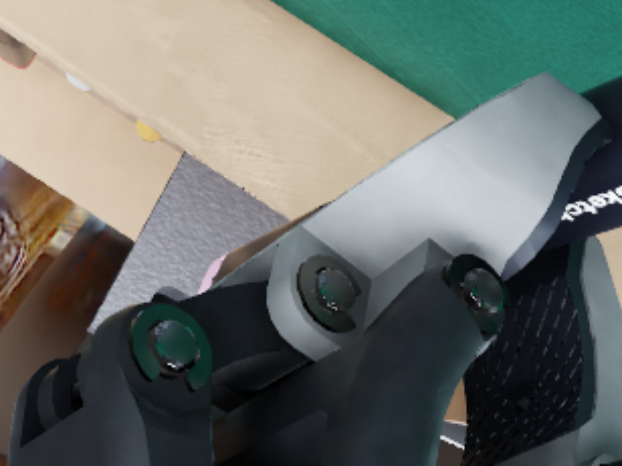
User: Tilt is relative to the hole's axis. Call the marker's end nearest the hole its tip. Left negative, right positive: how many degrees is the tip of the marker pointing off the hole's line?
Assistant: -24°

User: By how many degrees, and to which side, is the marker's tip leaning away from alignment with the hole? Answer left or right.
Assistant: 24 degrees, left

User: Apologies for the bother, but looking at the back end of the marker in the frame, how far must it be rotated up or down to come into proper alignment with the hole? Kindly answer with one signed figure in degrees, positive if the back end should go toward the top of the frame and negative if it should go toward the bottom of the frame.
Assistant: -9°

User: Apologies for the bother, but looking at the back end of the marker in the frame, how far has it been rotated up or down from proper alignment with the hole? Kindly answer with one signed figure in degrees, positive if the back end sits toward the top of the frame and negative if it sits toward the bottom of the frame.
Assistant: +9°

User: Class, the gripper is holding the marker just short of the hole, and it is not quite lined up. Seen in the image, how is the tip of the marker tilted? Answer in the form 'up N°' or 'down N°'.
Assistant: down 9°
